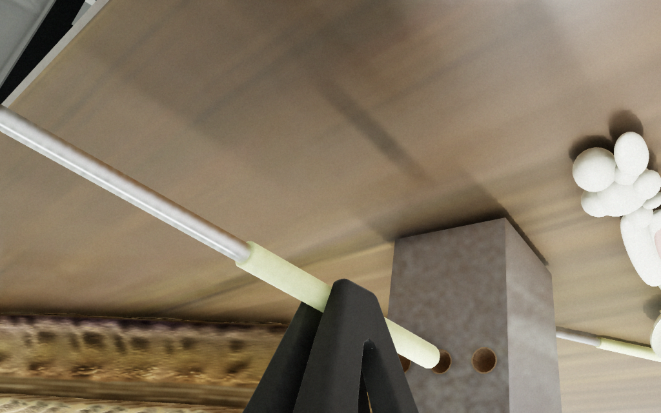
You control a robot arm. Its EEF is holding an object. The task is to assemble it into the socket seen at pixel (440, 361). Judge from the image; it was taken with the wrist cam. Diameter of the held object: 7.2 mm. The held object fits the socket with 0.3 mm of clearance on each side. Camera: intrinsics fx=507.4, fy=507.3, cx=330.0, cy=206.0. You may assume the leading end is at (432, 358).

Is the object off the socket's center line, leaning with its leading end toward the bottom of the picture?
No

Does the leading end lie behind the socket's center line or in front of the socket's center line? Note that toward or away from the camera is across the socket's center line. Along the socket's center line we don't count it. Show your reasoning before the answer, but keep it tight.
Leading end at (432, 358), socket at (440, 361)
Gap along the axis ≈ 21.0 mm
Pushed straight in, it lands at (462, 376)
Its miss has a component of 26.8 px toward the viewer
Scale that way ≈ 2.67 px/mm
Offset = 26.8 / 2.67 = 10.0 mm
Answer: In front

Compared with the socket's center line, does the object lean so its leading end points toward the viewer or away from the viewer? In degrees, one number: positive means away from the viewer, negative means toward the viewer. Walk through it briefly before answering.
Leading end at (432, 358)
50 mm back along its center line: (331, 301)
If it were straight, that would be at (337, 299)
The difference has a component of 3.7 px away from the viewer
At about 2.88 px/mm, that's 3.7 / 2.88 = 1.3 mm
Its rear end leans asin(1.3 / 50) = 1° that way, so its leading end points toward the viewer
Answer: -1

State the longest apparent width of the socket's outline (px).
23 px

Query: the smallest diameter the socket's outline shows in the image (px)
20 px

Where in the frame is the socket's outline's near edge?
(448, 367)

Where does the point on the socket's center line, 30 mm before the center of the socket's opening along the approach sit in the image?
(395, 333)

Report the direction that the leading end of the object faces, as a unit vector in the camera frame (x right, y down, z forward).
[0.63, 0.47, 0.62]

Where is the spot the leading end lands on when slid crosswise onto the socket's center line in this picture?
(410, 342)
